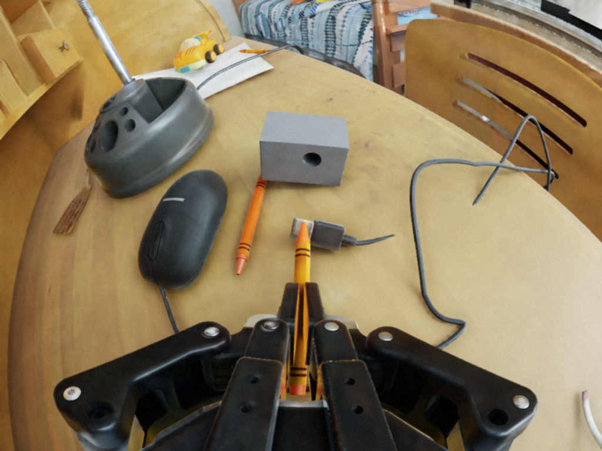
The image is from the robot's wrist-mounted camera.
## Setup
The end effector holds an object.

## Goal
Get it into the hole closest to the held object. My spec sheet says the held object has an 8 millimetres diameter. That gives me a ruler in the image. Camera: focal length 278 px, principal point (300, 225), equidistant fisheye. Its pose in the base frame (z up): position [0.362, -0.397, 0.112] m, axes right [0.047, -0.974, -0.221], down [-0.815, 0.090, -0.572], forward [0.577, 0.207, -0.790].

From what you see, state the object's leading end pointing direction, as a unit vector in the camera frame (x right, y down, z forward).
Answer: [0.04, -0.88, 0.48]
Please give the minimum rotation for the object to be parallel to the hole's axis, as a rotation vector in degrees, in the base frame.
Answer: [0, 7, 1]
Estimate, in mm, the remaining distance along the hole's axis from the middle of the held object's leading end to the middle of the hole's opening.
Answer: 51 mm
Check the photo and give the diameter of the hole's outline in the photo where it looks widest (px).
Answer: 19 px
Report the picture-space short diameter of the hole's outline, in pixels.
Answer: 14 px
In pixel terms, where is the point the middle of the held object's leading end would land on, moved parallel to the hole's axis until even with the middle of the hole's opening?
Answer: (306, 161)
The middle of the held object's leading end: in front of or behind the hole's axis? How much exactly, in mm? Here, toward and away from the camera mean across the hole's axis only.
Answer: behind, 2 mm
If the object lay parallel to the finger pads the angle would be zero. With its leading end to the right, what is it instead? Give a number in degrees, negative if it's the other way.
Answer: 0
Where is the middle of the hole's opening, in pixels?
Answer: (311, 159)
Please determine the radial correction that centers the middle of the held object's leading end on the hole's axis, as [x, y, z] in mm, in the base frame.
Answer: [0.0, -3.7, 1.0]
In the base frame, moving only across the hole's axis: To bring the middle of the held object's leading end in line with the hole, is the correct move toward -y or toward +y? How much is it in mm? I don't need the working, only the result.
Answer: -y, 4 mm
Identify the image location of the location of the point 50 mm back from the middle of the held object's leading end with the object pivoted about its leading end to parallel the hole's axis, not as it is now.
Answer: (299, 308)
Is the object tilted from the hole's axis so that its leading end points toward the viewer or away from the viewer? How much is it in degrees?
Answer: toward, 7 degrees
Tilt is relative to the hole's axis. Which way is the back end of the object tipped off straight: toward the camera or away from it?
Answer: The back end is tipped away from the camera.
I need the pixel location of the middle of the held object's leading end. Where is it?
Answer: (303, 222)
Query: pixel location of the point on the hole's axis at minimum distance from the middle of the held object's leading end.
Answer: (309, 220)
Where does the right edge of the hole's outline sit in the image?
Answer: (321, 160)
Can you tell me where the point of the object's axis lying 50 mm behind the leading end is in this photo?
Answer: (300, 311)
